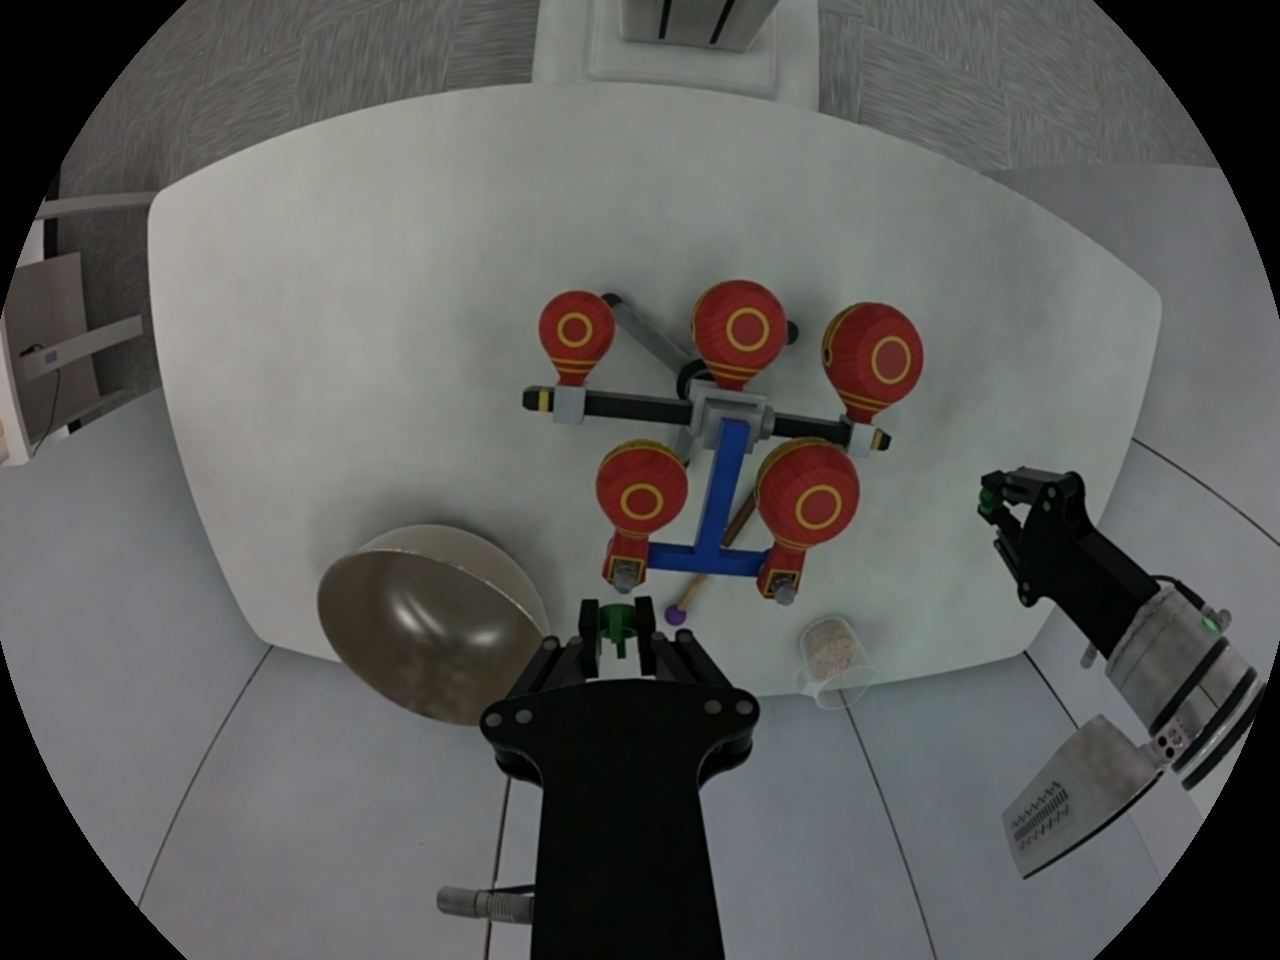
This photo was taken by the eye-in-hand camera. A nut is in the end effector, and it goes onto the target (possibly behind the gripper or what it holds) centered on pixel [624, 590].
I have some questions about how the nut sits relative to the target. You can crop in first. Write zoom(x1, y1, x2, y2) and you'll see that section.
zoom(560, 580, 660, 680)
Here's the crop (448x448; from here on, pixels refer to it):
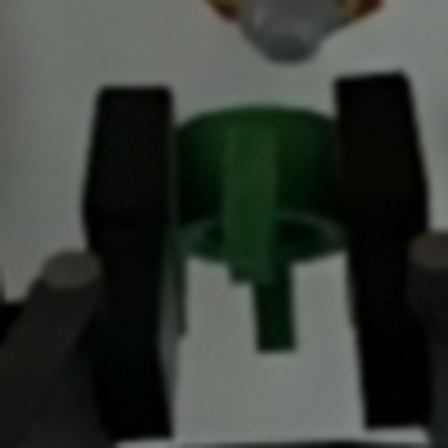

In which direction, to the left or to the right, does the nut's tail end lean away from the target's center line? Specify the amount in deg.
2° right

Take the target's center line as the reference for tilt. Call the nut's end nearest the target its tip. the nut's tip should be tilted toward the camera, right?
no

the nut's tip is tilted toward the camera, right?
yes

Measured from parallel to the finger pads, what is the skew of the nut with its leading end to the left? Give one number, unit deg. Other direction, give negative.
-1

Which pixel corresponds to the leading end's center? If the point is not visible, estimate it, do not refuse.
[260, 135]

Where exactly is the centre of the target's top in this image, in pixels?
[289, 48]

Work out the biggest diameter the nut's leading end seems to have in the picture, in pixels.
185

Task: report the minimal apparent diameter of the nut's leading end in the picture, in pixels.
65

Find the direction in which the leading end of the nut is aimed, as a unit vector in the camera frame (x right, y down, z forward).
[-0.04, -0.80, 0.60]

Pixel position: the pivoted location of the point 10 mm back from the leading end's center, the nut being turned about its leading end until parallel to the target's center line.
[258, 207]

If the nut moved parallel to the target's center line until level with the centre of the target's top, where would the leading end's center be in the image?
[261, 48]
